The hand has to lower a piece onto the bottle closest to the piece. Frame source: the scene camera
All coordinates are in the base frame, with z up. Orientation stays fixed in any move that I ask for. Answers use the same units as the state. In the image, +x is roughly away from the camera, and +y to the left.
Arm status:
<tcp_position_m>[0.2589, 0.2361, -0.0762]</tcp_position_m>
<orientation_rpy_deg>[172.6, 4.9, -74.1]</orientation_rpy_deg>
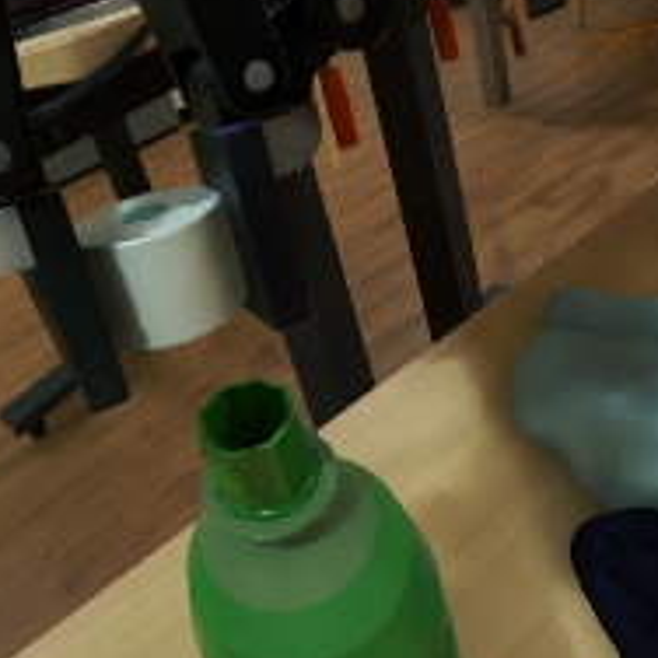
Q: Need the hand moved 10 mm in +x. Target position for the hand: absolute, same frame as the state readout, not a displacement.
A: [0.2689, 0.2361, -0.0762]

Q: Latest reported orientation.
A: [172.6, 4.9, -74.1]
